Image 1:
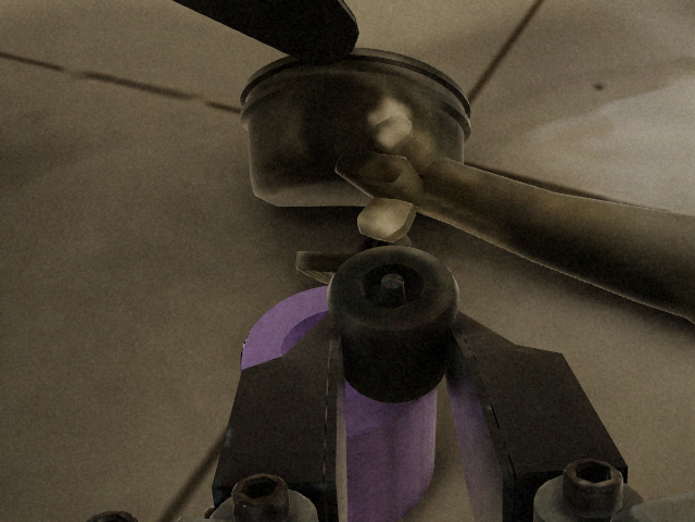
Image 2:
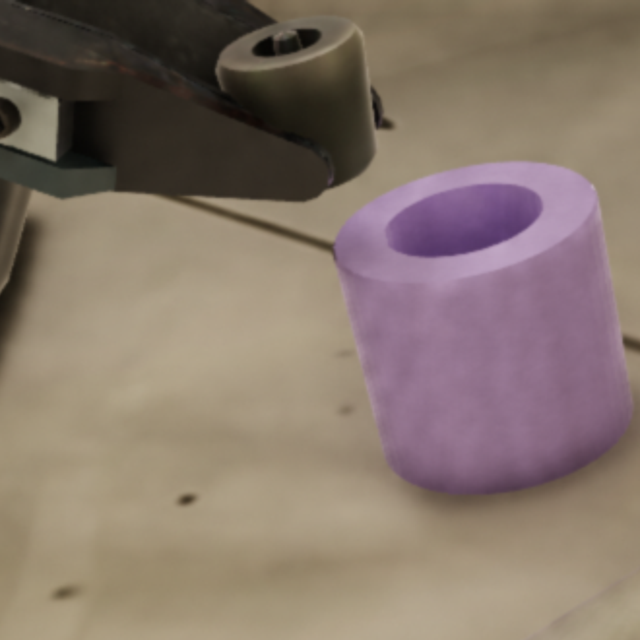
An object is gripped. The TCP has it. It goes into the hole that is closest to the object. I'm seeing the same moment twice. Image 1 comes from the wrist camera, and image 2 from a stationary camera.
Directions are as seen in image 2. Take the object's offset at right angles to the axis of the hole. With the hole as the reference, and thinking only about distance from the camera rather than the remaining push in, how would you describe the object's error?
Closer to the camera than the target

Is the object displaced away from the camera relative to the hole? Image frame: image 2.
No
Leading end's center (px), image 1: (393, 366)
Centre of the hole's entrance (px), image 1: (338, 352)
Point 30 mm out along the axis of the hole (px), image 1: (328, 234)
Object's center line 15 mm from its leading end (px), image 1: (392, 303)
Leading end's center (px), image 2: (317, 169)
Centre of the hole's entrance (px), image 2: (462, 219)
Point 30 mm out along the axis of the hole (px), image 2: (420, 20)
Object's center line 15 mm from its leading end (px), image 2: (293, 69)
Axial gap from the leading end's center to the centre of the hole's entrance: 13 mm
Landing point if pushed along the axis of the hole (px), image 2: (339, 254)
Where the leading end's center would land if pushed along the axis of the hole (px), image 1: (394, 414)
